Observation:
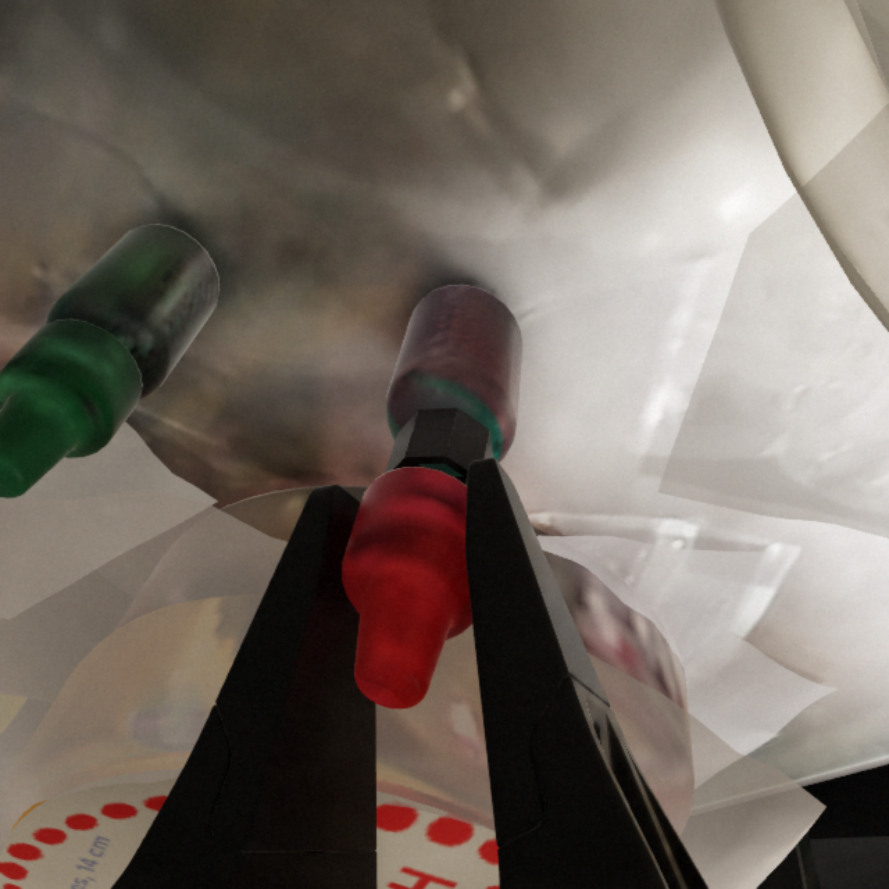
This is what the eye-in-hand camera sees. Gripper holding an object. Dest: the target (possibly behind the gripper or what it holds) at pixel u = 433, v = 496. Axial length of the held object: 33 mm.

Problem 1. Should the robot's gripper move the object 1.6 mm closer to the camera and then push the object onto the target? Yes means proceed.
No. Swing the object's rear end 3.6 degrees farther from the camera, pivoting on its leading end. Then make that move, and slide it straight on.

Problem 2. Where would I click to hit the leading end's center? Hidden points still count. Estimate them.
(426, 520)

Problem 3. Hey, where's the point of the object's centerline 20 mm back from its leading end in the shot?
(401, 610)

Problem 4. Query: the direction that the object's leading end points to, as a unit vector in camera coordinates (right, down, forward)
[0.16, -0.54, 0.82]

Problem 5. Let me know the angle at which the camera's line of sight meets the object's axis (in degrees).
39.8

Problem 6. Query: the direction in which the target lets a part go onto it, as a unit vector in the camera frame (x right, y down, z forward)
[0.15, -0.60, 0.79]

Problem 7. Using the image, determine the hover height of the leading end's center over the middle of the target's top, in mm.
4.0

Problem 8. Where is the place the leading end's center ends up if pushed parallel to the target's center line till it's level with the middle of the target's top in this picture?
(431, 503)
